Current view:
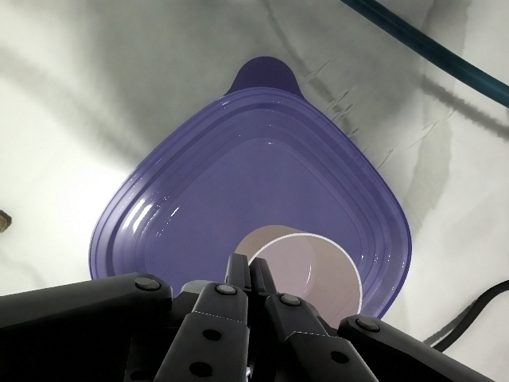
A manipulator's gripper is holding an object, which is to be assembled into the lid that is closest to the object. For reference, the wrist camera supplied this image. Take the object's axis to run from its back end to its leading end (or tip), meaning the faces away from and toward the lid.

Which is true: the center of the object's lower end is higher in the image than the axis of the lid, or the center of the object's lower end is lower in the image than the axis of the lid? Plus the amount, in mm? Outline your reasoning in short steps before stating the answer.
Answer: Leading end at x=273, y=267, lid at x=266, y=257
Gap along the axis ≈ 21.3 mm
Pushed straight in, it lands at x=264, y=257
Its miss has a component of 0.3 px toward the bottom of the picture
Scale that way ≈ 1.74 px/mm
Offset = 0.3 / 1.74 = 0.2 mm
=> 0.2 mm lower
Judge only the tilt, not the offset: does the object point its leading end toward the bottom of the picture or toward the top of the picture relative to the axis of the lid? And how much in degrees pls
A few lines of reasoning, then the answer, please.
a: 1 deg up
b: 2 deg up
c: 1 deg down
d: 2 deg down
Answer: Leading end at x=273, y=267
30 mm back along its center line: x=288, y=284
If it were straight, that would be at x=290, y=287
The difference has a component of 3.0 px toward the top of the picture
At about 2.35 px/mm, that's 3.0 / 2.35 = 1.3 mm
Its back end leans asin(1.3 / 30) = 2° that way, so its leading end points toward the bottom of the picture
=> d
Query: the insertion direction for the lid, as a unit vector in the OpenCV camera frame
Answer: [-0.19, -0.05, 0.98]
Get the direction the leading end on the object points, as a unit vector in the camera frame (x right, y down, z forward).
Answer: [-0.16, -0.01, 0.99]
